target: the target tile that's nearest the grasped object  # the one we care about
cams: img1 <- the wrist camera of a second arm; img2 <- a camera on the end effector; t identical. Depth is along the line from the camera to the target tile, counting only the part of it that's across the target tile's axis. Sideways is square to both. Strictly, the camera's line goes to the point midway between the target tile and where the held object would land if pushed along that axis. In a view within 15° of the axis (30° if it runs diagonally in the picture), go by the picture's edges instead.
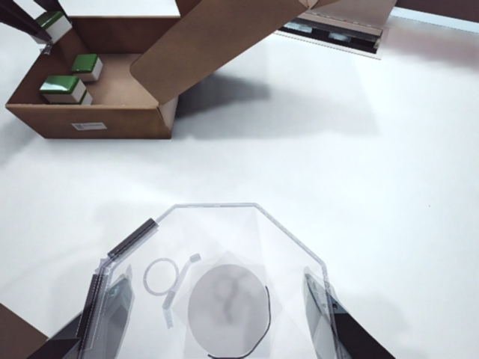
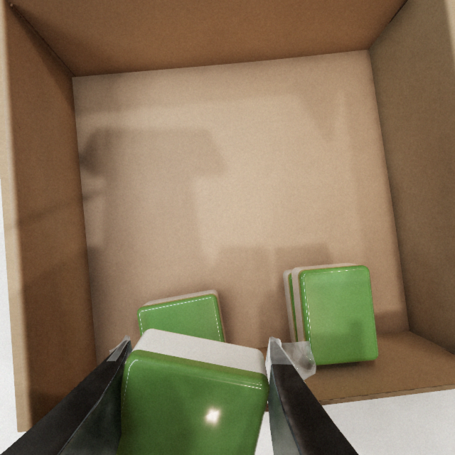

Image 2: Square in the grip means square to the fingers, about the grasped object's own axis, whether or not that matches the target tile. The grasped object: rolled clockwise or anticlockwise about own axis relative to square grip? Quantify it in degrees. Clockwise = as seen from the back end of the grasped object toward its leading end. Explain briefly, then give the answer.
Across its leading end, its midline runs from [139, 366] to [254, 389]
Square in the fingers, that would run from [138, 377] to [255, 377]
So it's rolled about 12° clockwise
=> clockwise, 12 degrees
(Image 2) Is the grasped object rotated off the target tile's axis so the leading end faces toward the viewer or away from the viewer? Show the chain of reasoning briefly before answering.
Leading end at [197, 377]
20 mm back along its center line: [189, 418]
If it were straight, that would be at [190, 407]
The difference has a component of 10.7 px away from the viewer
At about 3.41 px/mm, that's 10.7 / 3.41 = 3.1 mm
Its back end leans asin(3.1 / 20) = 9° that way, so its leading end points toward the viewer
=> toward
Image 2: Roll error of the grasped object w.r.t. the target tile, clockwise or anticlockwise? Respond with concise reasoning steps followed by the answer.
Across its leading end, its midline runs from [139, 366] to [254, 389]
Matched to the target tile, that would run from [139, 386] to [255, 368]
So it's rolled about 21° clockwise
=> clockwise
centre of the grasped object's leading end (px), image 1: [56, 36]
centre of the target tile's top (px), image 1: [83, 61]
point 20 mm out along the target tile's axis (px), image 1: [75, 49]
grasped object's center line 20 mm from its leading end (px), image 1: [43, 20]
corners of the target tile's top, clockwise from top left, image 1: [77, 54], [96, 53], [89, 70], [69, 71]
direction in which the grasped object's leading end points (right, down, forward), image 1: [0.17, 0.49, 0.85]
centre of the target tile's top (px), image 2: [180, 332]
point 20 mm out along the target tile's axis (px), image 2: [174, 345]
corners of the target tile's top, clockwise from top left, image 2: [135, 309], [215, 294], [226, 356], [145, 370]
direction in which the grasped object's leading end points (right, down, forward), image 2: [0.01, -0.11, 0.99]
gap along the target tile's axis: 47.9 mm
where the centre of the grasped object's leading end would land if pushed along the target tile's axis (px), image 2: [205, 337]
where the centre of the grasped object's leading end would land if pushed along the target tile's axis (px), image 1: [78, 67]
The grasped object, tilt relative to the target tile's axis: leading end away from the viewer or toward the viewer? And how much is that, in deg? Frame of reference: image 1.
toward, 7 degrees
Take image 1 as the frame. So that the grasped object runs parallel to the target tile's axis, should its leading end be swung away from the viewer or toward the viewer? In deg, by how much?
away, 7 degrees
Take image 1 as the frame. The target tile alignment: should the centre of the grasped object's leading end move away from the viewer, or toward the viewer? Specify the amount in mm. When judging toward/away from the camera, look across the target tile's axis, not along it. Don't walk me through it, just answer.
away, 7.8 mm
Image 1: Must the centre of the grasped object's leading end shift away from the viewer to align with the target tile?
yes
